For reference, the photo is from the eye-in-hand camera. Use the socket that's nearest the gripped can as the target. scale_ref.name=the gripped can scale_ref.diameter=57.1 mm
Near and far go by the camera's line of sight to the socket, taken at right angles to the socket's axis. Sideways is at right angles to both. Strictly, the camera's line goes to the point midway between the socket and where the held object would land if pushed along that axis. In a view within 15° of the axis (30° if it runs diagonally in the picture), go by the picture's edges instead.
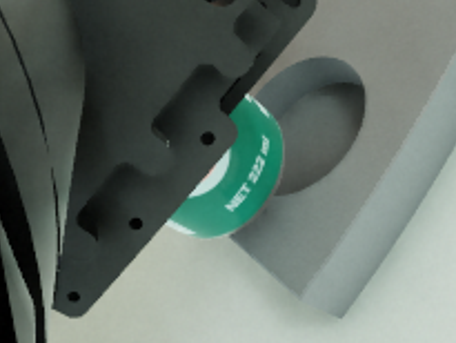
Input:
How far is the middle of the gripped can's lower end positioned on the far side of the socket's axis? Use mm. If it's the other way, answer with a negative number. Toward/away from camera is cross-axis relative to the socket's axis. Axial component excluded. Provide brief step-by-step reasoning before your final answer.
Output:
Leading end at (234, 177), socket at (295, 122)
Gap along the axis ≈ 1.0 mm
Pushed straight in, it lands at (236, 178)
Its miss has a component of 12.2 px away from the camera
Scale that way ≈ 1.7 px/mm
Offset = 12.2 / 1.7 = 7.2 mm
Answer: 7.2
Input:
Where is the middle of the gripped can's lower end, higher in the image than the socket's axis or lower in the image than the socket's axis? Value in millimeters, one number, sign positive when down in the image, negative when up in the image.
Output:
31.4
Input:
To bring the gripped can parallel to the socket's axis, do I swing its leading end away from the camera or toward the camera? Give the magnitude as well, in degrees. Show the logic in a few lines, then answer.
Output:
If it were straight, the gripped can would be seen about 50° from end-on
It's seen about 49° from end-on
Its back end leans 50 - 49 = 1° toward the camera, so its leading end points away from the camera
Answer: Toward, 1 degree
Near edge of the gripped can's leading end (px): (267, 208)
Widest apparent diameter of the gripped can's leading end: 125 px
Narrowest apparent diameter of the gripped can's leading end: 82 px
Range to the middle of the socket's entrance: 19.2 cm
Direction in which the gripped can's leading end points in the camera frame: [0.69, 0.47, 0.56]
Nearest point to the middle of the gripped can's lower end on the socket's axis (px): (293, 120)
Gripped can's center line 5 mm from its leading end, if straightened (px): (226, 172)
